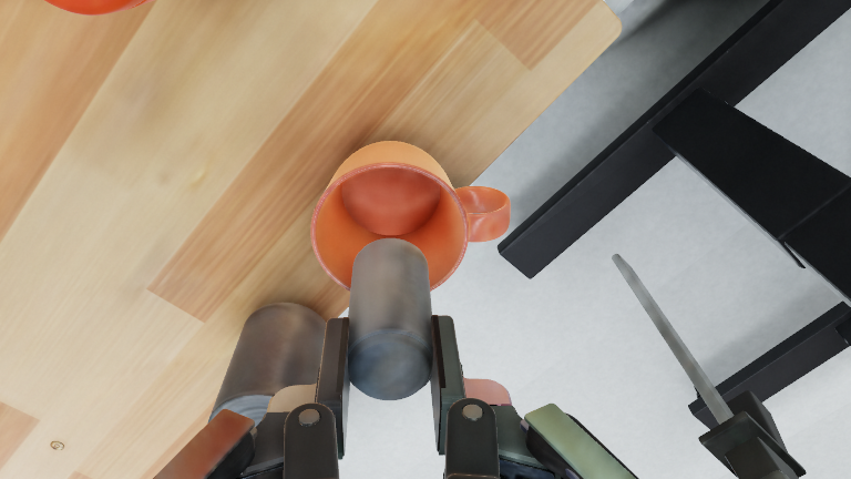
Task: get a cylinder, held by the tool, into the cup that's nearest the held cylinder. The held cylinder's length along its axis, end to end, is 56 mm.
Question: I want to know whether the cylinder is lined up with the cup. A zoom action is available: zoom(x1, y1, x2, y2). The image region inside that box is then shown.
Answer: zoom(240, 130, 560, 450)
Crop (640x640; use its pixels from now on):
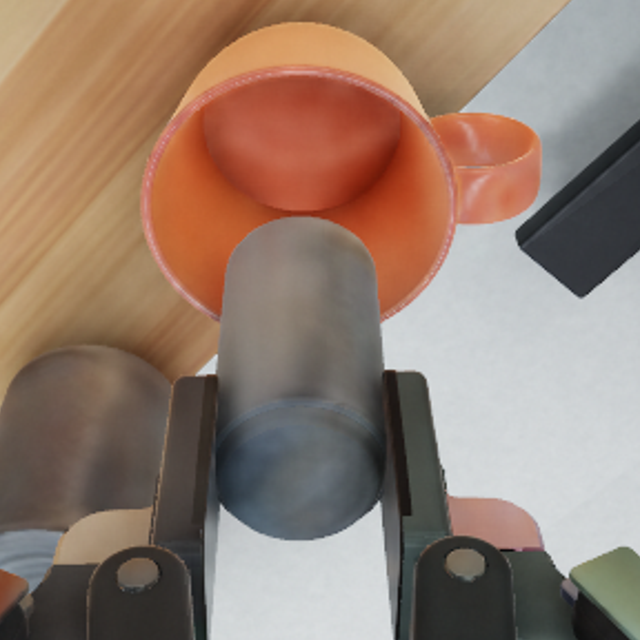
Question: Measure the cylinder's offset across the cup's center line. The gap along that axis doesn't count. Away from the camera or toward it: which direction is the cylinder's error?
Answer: Away from the camera.
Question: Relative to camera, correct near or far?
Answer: Near
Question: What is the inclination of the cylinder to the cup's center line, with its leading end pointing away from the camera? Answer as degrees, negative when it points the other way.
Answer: -1
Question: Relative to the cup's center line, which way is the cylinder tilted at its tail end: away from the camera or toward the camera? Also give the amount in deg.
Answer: away, 1 degree
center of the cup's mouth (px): [300, 213]
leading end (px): [301, 279]
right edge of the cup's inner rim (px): [448, 216]
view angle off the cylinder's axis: 33 degrees
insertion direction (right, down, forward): [-0.04, -0.49, 0.87]
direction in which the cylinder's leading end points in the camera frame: [-0.05, -0.51, 0.86]
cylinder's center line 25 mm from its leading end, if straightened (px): [299, 358]
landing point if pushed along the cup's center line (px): [301, 271]
